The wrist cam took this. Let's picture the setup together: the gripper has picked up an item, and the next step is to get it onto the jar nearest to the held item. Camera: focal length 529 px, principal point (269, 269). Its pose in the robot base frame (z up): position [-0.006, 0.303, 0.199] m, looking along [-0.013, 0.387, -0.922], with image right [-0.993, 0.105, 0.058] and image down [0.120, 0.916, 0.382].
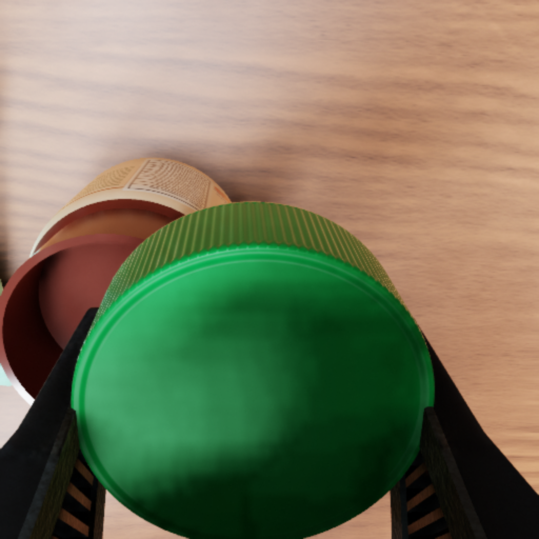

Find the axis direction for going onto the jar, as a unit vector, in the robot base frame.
[0.00, 0.00, -1.00]
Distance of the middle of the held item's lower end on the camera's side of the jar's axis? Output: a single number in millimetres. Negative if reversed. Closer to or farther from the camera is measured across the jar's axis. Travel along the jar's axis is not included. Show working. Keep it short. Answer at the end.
Leading end at (252, 347), jar at (116, 345)
Gap along the axis ≈ 13.1 mm
Pushed straight on, it lands at (250, 319)
Its miss has a component of 47.3 px nearer to the camera
Scale that way ≈ 3.54 px/mm
Offset = 47.3 / 3.54 = 13.4 mm
=> 13.4
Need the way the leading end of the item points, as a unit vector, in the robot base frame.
[0.01, 0.00, -1.00]
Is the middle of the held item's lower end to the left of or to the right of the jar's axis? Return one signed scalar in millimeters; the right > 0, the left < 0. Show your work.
Leading end at (252, 347), jar at (116, 345)
Gap along the axis ≈ 13.1 mm
Pushed straight on, it lands at (250, 319)
Its miss has a component of 126.9 px to the right
Scale that way ≈ 4.07 px/mm
Offset = 126.9 / 4.07 = 31.2 mm
=> 31.2
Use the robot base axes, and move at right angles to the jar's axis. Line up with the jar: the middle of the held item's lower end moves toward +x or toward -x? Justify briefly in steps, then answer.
Move to the right ≈ -31.2 mm, along [-0.95, 0.32, 0.00]
Move further from the camera ≈ 13.4 mm, along [0.32, 0.95, 0.00]
x: -31.2 × -0.95 + 13.4 × 0.32 = 33.9 mm
=> +x
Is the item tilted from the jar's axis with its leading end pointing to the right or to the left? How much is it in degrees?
0°
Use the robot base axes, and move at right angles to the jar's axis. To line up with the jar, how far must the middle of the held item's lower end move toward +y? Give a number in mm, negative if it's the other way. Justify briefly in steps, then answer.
Move to the right ≈ -31.2 mm, along [-0.95, 0.32, 0.00]
Move further from the camera ≈ 13.4 mm, along [0.32, 0.95, 0.00]
y: -31.2 × 0.32 + 13.4 × 0.95 = 2.7 mm
=> 2.7
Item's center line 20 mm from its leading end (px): (255, 401)
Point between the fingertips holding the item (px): (252, 319)
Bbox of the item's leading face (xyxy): [97, 201, 400, 465]
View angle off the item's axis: 31°
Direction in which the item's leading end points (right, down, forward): [-0.06, -0.38, 0.92]
